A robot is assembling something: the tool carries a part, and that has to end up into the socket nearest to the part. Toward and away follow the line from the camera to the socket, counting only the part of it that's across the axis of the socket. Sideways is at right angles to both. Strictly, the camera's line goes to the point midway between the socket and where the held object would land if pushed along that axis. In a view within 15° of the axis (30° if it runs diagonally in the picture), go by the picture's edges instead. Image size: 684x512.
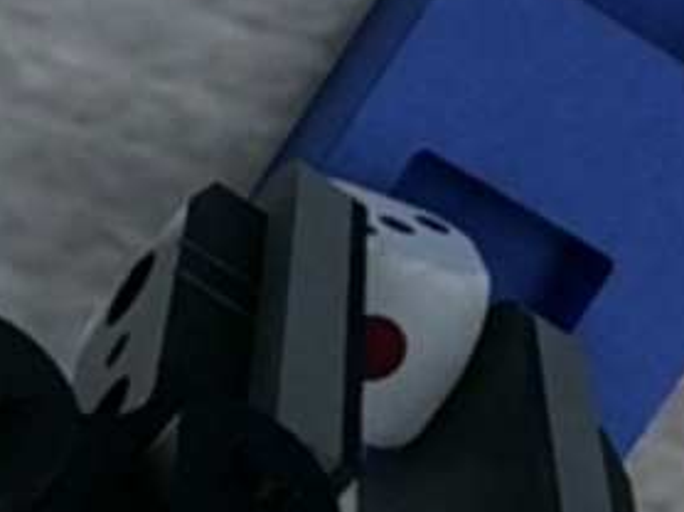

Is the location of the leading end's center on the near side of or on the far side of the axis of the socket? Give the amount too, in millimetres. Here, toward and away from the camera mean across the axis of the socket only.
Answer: 8 mm to the near side
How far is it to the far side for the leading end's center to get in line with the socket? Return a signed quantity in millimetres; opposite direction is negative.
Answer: 8
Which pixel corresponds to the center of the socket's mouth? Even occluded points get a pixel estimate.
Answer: (454, 303)
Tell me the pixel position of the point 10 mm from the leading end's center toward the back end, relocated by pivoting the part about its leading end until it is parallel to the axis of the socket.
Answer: (364, 318)
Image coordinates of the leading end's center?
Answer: (348, 275)
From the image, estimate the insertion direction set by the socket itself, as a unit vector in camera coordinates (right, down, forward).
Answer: [-0.10, -0.20, 0.97]
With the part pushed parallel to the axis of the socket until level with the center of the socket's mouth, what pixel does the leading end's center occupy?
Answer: (344, 263)
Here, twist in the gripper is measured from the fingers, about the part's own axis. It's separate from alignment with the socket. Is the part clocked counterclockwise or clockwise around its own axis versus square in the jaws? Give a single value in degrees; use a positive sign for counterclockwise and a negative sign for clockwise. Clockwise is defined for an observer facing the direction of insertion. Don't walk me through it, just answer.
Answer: 13.0
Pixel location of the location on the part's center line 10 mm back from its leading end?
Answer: (362, 319)
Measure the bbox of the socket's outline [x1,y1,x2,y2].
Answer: [288, 144, 619, 457]
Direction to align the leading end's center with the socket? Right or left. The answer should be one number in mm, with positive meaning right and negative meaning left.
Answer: 8
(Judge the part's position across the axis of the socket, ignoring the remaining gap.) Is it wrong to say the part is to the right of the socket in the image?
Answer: Yes
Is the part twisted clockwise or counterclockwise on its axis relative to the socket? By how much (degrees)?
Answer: 10.2° counterclockwise
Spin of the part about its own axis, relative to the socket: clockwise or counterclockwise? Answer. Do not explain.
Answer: Counterclockwise
